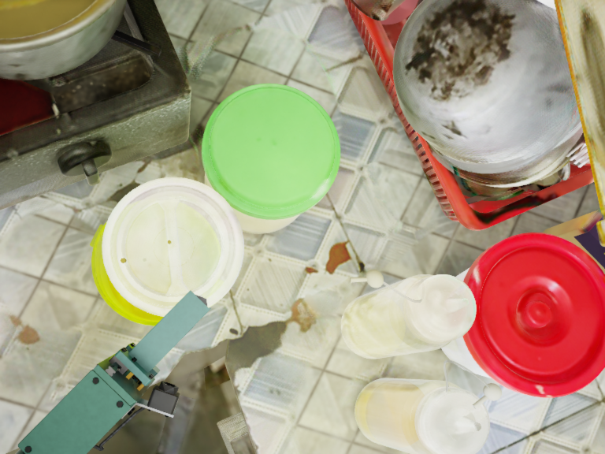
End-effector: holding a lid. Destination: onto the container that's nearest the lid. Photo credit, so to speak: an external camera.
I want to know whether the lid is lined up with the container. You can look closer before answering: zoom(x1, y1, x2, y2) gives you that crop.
zoom(50, 40, 370, 360)
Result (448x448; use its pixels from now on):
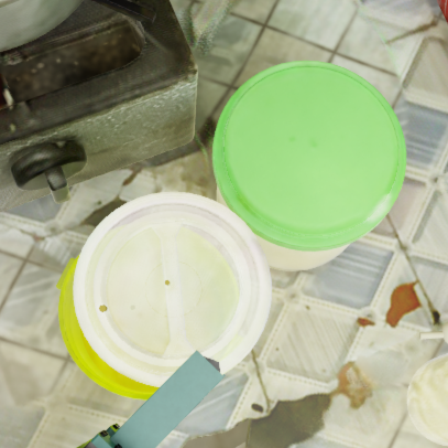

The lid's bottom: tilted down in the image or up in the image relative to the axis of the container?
up

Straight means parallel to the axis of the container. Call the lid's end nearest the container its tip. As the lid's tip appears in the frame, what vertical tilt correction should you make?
Tip tilted down

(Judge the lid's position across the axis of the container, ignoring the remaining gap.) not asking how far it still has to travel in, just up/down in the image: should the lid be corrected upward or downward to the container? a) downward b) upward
a

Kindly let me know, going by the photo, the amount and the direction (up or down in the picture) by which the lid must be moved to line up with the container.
Down, 8.5 mm

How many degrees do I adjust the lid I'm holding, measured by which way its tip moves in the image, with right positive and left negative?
-4°

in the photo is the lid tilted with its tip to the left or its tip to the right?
right
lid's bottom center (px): (174, 290)
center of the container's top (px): (150, 308)
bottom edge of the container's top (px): (147, 398)
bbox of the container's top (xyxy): [59, 221, 240, 398]
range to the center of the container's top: 73.0 cm

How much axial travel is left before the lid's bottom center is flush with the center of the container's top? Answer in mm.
Hard to tell from nearly end-on: probably 0 to 52 mm. A look from the side would help.
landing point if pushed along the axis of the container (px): (175, 296)
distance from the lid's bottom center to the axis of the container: 18.1 mm
